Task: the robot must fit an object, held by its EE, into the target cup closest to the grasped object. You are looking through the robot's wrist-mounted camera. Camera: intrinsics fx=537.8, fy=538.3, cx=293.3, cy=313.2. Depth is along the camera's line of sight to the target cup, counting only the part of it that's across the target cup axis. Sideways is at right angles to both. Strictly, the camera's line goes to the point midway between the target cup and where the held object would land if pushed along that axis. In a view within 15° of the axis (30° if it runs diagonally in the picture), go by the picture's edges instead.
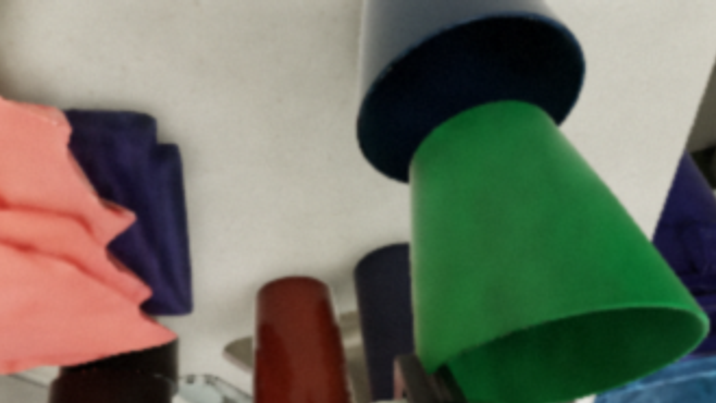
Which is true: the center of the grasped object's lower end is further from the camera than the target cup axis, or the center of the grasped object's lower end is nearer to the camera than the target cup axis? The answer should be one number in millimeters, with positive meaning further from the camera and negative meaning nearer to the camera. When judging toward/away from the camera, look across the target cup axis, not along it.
8
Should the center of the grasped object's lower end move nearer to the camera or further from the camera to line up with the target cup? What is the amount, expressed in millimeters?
nearer, 8 mm
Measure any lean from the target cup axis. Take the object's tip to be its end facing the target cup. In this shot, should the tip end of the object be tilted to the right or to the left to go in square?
It should be tilted to the right.
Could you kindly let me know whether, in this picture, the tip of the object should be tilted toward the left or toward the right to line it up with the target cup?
The tip should be tilted toward the right.
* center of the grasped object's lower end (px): (478, 157)
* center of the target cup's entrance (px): (465, 115)
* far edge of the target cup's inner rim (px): (484, 175)
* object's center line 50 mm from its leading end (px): (519, 273)
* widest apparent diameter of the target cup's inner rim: 234 px
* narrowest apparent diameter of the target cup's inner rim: 146 px
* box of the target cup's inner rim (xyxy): [360, 17, 579, 184]
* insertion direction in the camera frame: [-0.07, -0.89, 0.45]
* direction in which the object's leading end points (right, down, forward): [-0.10, -0.88, 0.47]
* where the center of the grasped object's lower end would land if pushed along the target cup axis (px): (470, 128)
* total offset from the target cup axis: 8 mm
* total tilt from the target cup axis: 2°
